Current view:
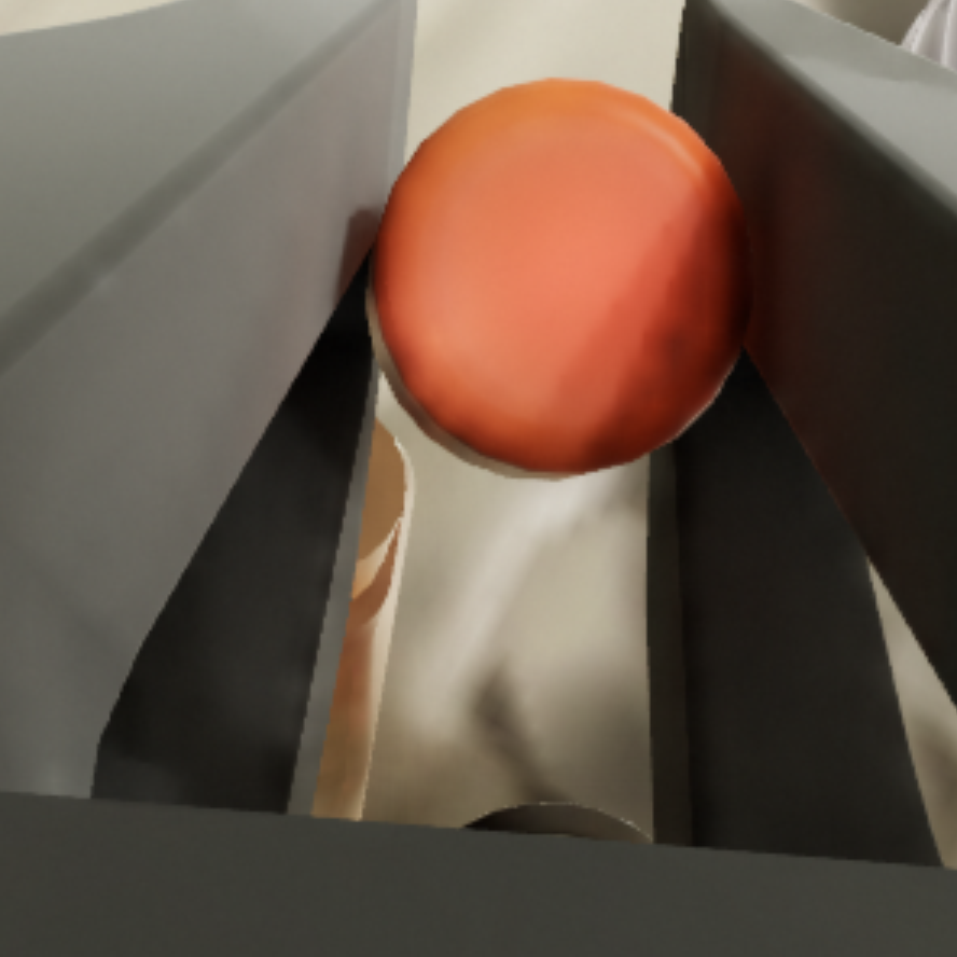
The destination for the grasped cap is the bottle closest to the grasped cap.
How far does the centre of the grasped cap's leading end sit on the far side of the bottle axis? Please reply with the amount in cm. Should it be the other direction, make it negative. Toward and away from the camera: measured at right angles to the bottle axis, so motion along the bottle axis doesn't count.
-0.6

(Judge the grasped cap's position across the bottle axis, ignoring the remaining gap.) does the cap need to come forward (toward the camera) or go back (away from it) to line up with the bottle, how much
back, 6 mm

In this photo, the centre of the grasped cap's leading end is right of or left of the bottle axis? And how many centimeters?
Right, 0.6 cm

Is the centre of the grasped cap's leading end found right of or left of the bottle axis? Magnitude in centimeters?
Right, 0.6 cm

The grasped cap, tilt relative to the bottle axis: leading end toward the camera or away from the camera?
Away

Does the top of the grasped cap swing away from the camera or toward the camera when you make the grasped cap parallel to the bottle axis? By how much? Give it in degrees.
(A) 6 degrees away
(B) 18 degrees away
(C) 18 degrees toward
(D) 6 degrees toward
B
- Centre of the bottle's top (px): (321, 483)
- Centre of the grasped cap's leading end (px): (541, 294)
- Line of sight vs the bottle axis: 17 degrees
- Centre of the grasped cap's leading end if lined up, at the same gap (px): (431, 91)
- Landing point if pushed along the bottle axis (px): (393, 633)
